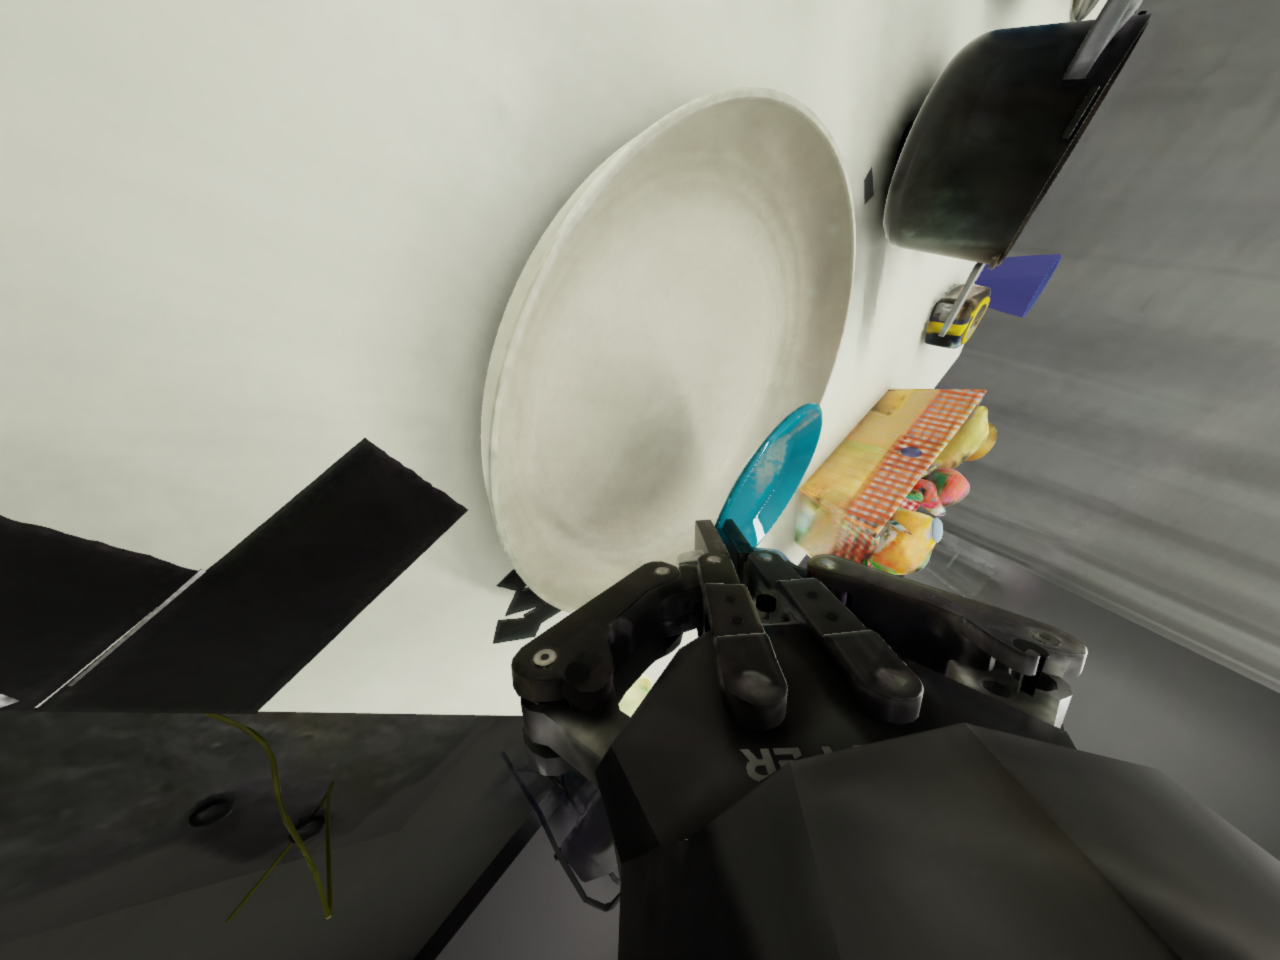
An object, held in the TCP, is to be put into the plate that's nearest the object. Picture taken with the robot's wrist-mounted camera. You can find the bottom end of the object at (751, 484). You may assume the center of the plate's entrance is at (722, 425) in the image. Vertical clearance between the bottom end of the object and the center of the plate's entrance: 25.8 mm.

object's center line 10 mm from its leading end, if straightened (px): (768, 493)
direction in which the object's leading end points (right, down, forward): [-0.70, -0.49, 0.52]
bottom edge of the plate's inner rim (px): (621, 611)

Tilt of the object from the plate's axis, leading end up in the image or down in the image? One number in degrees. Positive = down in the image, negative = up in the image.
-1
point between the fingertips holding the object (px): (712, 539)

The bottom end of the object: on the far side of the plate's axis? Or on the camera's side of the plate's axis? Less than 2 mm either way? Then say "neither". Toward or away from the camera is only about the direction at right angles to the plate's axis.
far side

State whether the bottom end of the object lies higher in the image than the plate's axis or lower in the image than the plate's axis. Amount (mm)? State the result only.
lower, 21 mm

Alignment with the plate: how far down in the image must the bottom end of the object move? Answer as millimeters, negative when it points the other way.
-21
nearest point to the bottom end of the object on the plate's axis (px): (764, 444)

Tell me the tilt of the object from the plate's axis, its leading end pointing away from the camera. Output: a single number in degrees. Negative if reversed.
-5
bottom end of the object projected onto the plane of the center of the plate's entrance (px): (713, 463)
